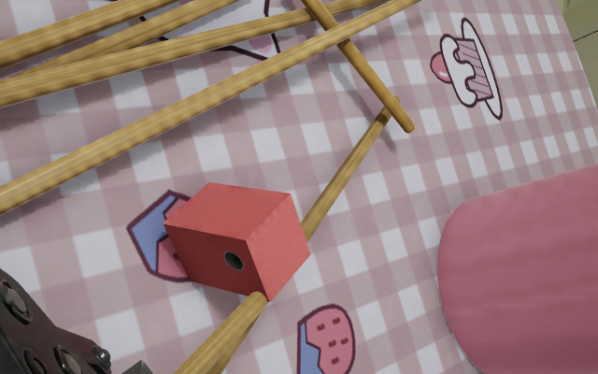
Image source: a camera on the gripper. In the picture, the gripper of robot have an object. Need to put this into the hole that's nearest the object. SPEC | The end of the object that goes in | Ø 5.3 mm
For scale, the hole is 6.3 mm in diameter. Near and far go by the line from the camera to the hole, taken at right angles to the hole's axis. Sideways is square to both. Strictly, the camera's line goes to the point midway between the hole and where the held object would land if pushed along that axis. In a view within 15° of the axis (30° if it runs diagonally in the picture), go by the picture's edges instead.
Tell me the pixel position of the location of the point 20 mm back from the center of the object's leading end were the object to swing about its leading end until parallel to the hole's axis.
(213, 351)

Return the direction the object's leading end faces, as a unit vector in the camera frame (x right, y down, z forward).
[0.48, -0.43, 0.77]

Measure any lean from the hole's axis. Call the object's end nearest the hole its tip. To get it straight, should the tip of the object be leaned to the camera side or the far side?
Lean it 11° to the camera side.

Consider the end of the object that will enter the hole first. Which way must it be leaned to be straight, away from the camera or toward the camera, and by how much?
Toward the camera, 11°

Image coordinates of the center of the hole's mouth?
(233, 260)

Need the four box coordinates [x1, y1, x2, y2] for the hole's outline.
[224, 252, 242, 269]

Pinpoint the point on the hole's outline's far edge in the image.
(230, 265)

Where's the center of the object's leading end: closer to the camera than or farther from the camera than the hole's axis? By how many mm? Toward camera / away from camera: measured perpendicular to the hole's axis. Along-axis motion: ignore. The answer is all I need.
closer, 10.4 mm

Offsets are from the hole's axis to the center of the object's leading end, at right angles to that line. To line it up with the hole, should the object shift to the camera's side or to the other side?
the other side

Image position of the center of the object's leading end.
(260, 298)

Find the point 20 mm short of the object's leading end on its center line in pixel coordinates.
(217, 343)

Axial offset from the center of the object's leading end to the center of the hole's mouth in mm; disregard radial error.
9.0 mm

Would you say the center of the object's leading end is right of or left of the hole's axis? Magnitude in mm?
right, 12.3 mm

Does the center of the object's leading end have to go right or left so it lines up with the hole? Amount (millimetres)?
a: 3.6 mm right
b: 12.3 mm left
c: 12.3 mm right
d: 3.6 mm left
b
